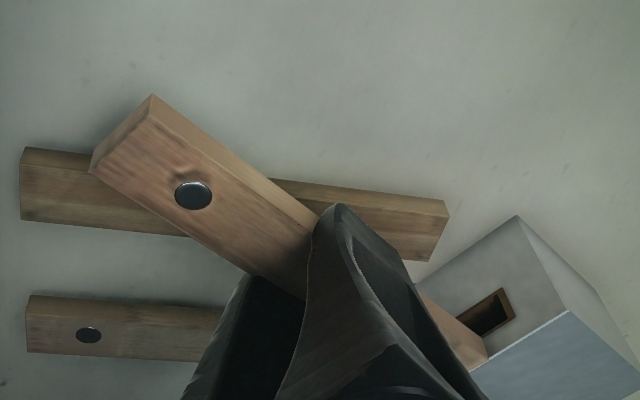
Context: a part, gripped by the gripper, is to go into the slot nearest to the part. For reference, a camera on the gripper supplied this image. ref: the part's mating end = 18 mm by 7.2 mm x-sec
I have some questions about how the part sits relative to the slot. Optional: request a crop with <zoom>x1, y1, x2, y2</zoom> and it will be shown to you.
<zoom>360, 210, 550, 400</zoom>
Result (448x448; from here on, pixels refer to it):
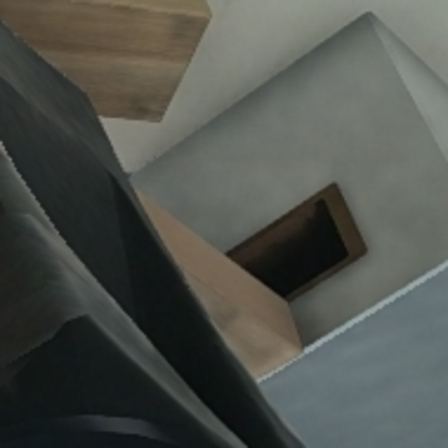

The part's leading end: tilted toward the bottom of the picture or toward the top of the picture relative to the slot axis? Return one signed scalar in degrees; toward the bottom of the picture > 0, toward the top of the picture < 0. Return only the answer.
0.0

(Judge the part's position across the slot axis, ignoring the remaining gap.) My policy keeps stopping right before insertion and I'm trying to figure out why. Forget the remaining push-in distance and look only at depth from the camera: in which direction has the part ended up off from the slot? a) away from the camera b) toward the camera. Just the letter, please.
b

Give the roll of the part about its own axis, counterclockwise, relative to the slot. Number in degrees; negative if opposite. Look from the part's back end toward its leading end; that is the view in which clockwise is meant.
-2.9

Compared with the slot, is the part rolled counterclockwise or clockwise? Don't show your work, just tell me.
Clockwise

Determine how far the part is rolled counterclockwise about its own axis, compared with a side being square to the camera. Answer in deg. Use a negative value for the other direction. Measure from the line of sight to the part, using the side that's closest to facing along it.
-33.9
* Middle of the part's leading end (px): (231, 363)
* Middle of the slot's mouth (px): (266, 271)
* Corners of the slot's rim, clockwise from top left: (188, 284), (323, 197), (349, 256), (209, 344)
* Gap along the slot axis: 0.7 mm
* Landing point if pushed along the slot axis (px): (234, 366)
